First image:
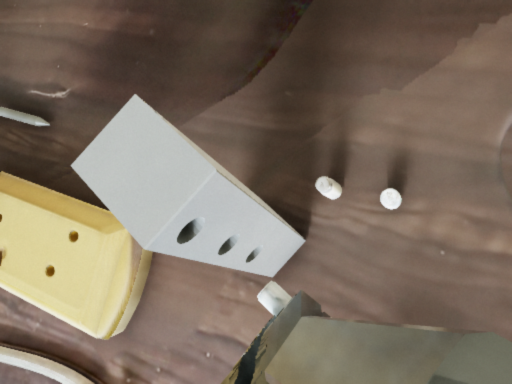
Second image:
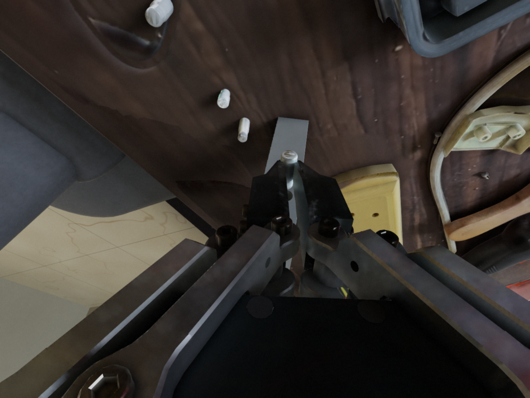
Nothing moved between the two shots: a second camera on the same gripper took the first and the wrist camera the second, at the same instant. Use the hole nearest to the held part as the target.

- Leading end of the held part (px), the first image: [264, 288]
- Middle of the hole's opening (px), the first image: [229, 244]
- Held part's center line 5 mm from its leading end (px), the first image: [277, 301]
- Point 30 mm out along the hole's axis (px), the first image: [298, 314]
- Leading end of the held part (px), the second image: [286, 185]
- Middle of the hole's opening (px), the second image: [285, 195]
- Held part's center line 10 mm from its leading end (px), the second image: [287, 170]
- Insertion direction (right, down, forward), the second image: [-0.02, 0.63, 0.77]
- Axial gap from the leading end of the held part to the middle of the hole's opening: 19.7 mm
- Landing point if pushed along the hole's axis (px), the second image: [283, 208]
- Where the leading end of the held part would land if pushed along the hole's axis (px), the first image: [217, 240]
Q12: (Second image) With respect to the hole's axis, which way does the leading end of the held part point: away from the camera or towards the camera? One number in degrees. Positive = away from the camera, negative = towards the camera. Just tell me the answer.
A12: -5
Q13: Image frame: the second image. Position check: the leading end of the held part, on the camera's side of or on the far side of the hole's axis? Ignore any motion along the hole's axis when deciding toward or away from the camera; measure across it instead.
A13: Camera's side
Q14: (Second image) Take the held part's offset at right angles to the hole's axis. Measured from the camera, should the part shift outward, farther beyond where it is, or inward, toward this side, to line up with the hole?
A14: Outward
